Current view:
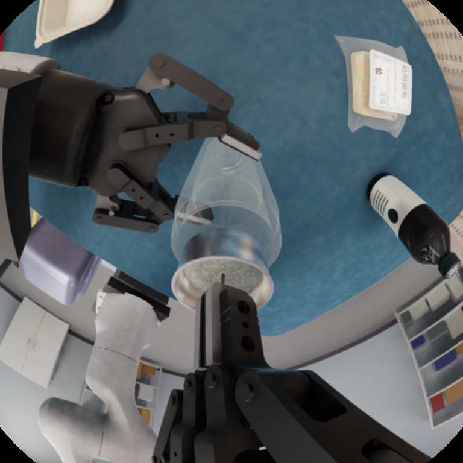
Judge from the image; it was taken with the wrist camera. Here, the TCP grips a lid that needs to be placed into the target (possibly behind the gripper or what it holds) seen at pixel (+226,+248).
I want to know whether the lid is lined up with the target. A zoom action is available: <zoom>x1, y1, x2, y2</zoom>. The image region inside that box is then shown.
<zoom>140, 180, 310, 350</zoom>
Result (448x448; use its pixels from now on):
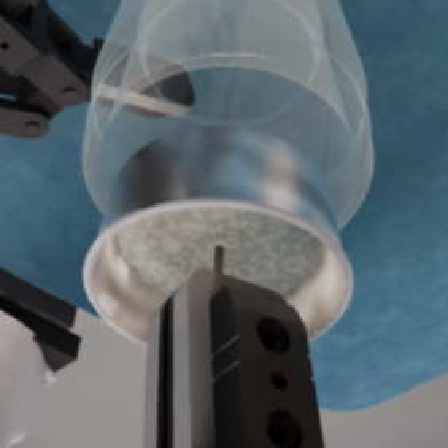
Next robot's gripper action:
Shift the lid 7.9 mm to the near side. Then slide it straight in.
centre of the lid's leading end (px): [221, 214]
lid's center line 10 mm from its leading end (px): [219, 249]
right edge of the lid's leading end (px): [330, 217]
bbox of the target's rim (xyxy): [99, 69, 356, 261]
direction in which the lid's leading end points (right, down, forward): [0.01, -0.61, 0.79]
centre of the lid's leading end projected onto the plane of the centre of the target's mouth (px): [221, 206]
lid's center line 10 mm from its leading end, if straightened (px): [219, 250]
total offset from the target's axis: 8.0 mm
